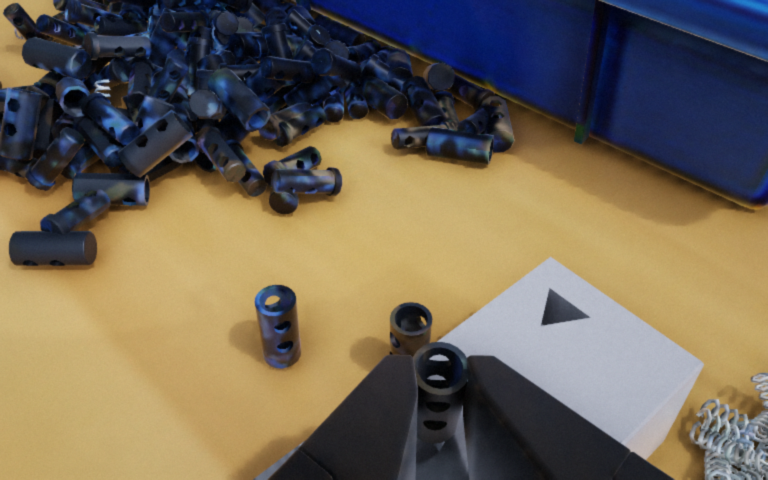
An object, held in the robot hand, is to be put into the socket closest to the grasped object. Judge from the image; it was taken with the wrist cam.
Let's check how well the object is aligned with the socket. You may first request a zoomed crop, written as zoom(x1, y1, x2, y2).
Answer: zoom(310, 270, 520, 480)
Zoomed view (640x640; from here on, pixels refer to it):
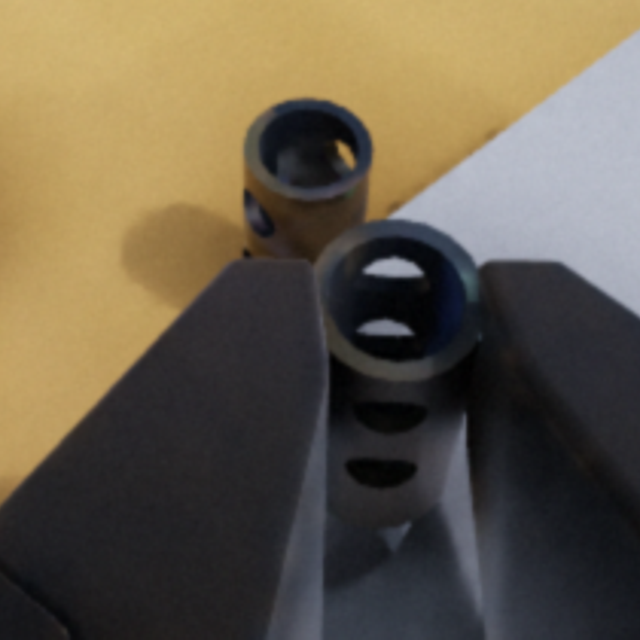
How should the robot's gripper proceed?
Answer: Swing the object's top 7° away from the camera, pivoting on its lower end. Move the object 0.33 cm left and 0.17 cm toward the camera. Then guide it straight in.
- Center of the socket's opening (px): (308, 489)
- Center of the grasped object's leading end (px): (373, 455)
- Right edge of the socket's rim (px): (415, 499)
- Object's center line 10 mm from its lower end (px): (386, 373)
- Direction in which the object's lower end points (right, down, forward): [-0.01, 0.61, 0.80]
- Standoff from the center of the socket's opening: 0.11 cm
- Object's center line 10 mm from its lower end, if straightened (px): (382, 349)
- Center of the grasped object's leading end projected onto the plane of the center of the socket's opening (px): (372, 466)
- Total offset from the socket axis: 0.37 cm
